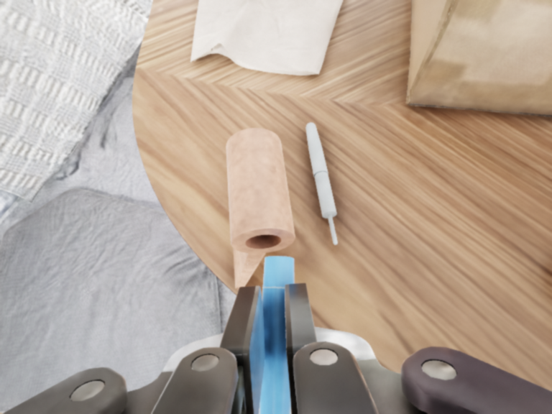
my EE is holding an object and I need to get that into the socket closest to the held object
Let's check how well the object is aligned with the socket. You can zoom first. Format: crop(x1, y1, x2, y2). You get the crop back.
crop(170, 170, 370, 370)
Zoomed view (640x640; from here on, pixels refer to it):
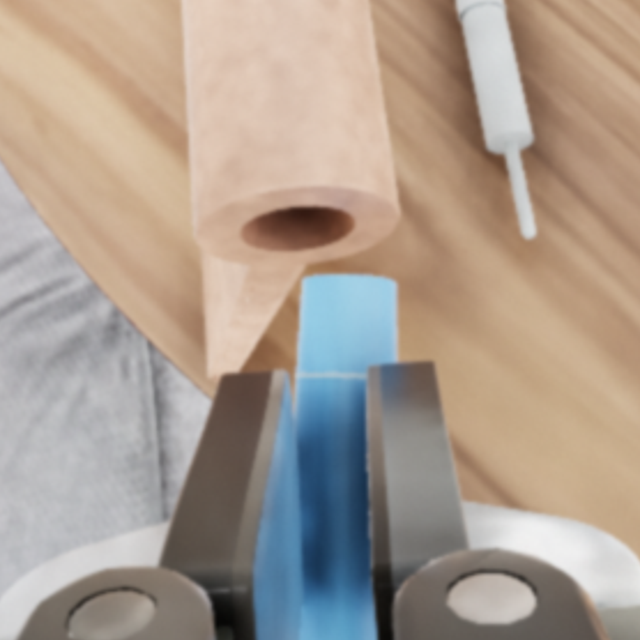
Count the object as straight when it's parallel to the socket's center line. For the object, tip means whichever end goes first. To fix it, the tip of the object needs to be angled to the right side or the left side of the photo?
It needs to be angled to the left side.
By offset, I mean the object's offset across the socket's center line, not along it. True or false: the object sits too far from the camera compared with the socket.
False
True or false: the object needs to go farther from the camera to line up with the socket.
True
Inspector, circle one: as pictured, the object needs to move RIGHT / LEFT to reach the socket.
Left
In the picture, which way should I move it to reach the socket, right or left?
left
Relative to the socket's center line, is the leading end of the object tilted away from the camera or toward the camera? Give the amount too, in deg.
toward, 12°
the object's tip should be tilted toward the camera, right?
no
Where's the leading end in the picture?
(349, 280)
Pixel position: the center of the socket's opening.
(297, 229)
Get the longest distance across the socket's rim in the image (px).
116 px
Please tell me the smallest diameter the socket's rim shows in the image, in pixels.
44 px
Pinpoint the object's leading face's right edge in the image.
(396, 281)
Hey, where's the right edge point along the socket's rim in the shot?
(355, 223)
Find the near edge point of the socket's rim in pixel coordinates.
(294, 206)
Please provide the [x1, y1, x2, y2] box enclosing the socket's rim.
[239, 206, 355, 251]
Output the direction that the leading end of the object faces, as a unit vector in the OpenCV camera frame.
[0.03, -0.96, 0.28]
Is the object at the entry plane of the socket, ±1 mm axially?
no
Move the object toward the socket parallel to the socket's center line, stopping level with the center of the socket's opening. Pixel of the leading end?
(341, 214)
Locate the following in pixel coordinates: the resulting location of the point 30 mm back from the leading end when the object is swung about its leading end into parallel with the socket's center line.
(385, 577)
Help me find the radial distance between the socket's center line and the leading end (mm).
5.9 mm
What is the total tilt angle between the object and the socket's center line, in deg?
15°
